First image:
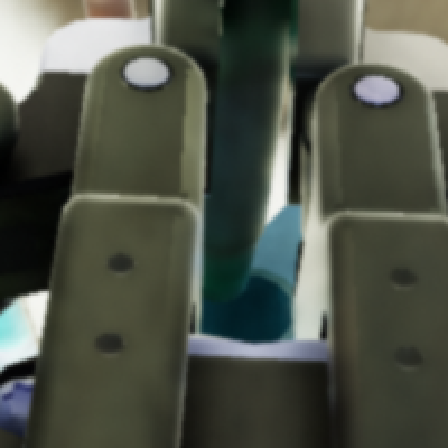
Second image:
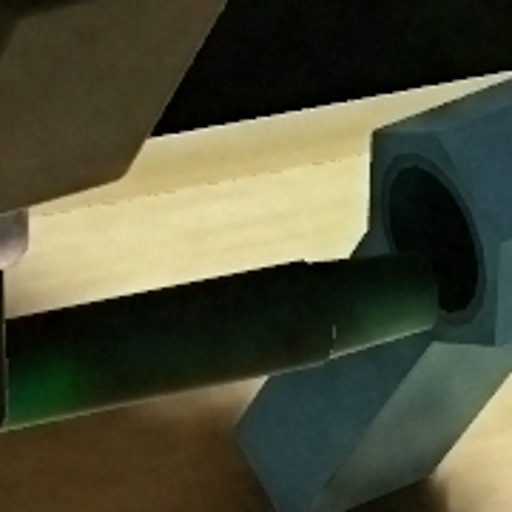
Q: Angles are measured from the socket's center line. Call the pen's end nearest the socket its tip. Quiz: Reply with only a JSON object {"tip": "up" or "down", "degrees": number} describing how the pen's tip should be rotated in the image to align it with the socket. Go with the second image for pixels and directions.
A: {"tip": "up", "degrees": 9.1}
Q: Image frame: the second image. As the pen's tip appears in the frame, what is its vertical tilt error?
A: Tip tilted down
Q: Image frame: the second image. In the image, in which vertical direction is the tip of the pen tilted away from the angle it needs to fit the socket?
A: Down
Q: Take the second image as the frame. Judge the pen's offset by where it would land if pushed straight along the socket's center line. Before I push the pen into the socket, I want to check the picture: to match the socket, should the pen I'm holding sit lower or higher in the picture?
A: higher
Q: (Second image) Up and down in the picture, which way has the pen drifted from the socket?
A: Down
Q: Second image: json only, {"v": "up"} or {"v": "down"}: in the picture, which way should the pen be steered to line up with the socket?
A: {"v": "up"}
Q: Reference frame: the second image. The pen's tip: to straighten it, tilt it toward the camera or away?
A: Away, by 3.7°.
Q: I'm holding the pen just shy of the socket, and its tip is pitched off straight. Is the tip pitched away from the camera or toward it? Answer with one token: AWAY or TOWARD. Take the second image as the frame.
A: TOWARD
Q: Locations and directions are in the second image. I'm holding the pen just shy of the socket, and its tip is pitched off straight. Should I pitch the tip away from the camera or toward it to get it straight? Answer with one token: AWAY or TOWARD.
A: AWAY
